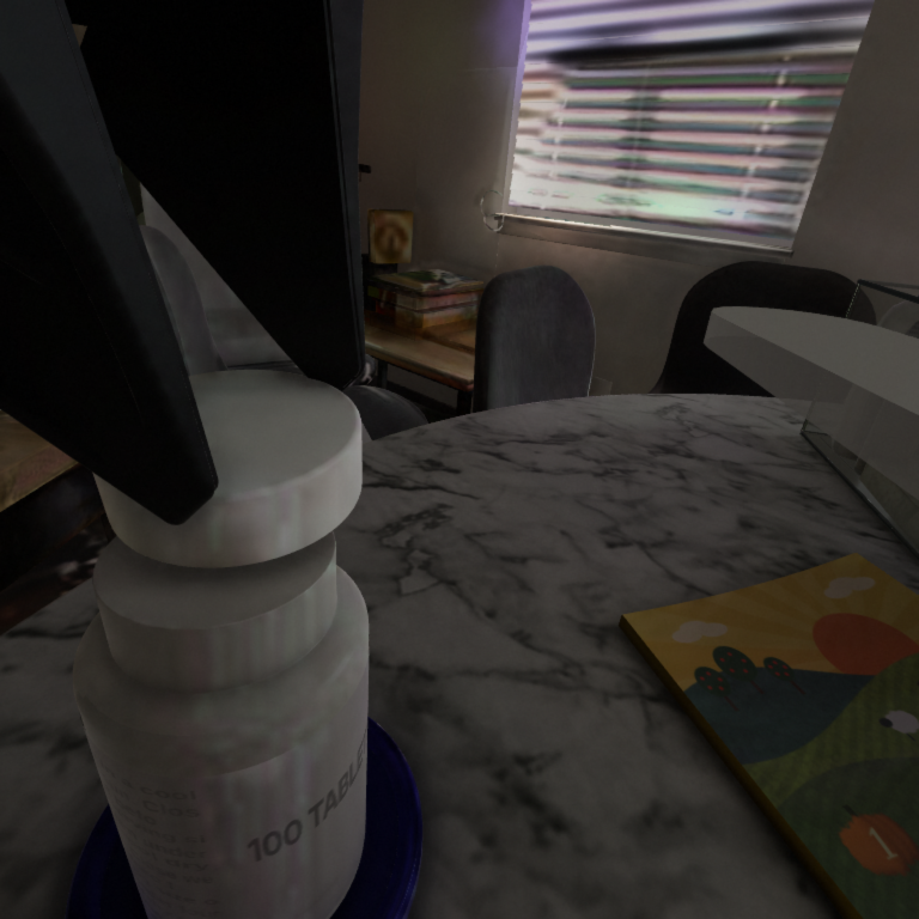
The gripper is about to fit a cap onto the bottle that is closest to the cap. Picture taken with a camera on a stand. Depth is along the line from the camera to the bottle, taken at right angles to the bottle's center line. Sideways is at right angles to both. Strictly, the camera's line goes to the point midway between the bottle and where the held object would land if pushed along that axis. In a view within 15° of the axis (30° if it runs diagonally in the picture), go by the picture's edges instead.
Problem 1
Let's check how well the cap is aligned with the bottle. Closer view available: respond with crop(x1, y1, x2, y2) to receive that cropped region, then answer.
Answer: crop(0, 300, 540, 840)
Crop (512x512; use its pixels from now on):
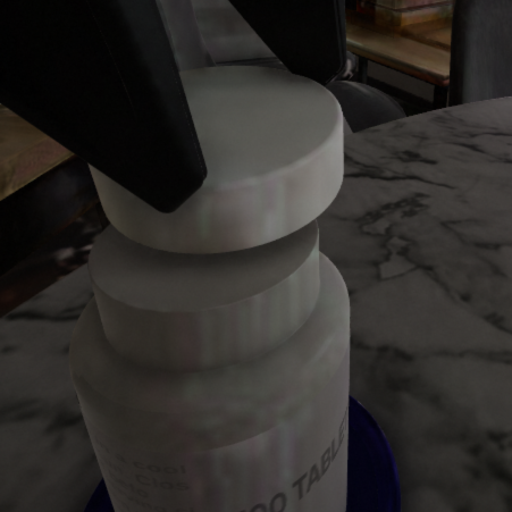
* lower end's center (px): (230, 175)
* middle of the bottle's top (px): (210, 235)
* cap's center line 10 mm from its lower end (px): (223, 136)
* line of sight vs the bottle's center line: 54.8°
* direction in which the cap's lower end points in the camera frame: [-0.07, 0.82, 0.56]
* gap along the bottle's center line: 5 mm
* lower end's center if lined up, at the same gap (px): (207, 212)
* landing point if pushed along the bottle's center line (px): (233, 197)
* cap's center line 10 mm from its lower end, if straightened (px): (226, 133)

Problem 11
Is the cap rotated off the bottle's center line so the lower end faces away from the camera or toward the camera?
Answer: away

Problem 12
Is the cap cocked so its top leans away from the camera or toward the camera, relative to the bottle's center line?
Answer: toward

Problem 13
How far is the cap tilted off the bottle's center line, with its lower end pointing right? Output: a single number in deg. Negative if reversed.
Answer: +3.5

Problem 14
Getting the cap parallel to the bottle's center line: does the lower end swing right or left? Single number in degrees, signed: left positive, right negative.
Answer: +3.5

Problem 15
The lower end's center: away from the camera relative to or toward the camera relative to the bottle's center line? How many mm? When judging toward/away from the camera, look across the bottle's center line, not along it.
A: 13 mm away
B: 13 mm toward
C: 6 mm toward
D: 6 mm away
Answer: A

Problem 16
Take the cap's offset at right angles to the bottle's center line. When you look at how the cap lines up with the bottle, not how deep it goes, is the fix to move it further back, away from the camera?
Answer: No
